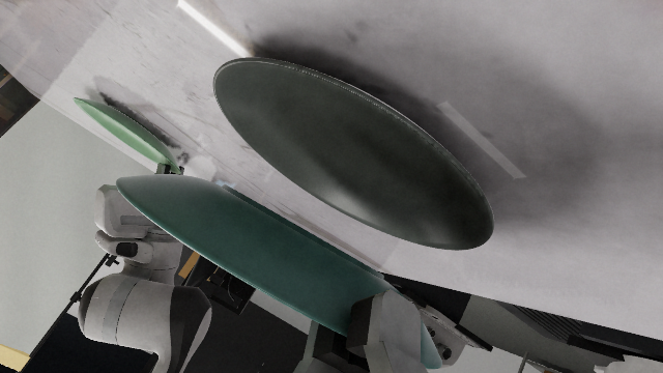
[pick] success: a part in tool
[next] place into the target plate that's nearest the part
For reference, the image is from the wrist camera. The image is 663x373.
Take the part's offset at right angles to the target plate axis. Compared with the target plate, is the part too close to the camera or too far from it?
Too close
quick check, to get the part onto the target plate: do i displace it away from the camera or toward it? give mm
away from the camera, 16 mm
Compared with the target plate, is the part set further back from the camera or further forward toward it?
Further forward
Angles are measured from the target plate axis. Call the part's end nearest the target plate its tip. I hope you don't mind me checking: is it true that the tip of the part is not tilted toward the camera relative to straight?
No
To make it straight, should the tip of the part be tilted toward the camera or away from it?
The tip should be tilted 9° away from the camera.
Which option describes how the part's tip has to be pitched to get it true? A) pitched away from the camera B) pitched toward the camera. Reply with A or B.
A
